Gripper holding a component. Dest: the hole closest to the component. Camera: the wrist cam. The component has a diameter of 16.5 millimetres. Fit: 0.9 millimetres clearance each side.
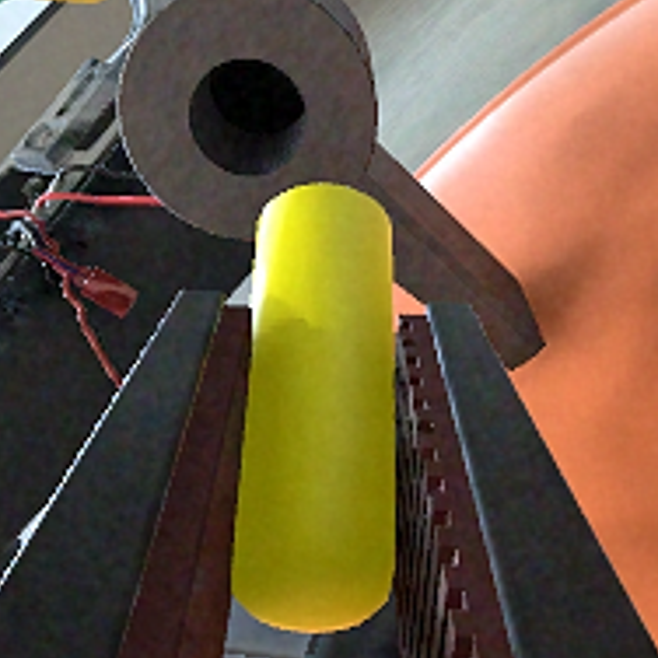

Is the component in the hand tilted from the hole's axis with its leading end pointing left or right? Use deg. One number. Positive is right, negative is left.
-4

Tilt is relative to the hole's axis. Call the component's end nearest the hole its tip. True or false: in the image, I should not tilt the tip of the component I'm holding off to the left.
True

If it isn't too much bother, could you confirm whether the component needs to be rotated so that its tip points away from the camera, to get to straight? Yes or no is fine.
Yes

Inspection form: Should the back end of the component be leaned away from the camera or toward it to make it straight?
The back end should be leaned 23° toward the camera.

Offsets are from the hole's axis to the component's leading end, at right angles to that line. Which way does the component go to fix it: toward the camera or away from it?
Toward the camera, 2.4 mm.

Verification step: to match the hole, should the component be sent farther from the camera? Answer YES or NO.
NO

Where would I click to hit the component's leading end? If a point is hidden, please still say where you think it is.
(325, 231)

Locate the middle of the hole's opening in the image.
(247, 119)

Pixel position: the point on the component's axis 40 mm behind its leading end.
(313, 524)

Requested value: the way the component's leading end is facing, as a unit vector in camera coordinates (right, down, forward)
[0.01, -0.78, 0.62]

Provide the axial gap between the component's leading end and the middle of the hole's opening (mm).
34.8 mm

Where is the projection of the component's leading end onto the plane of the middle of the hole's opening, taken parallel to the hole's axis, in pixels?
(328, 151)
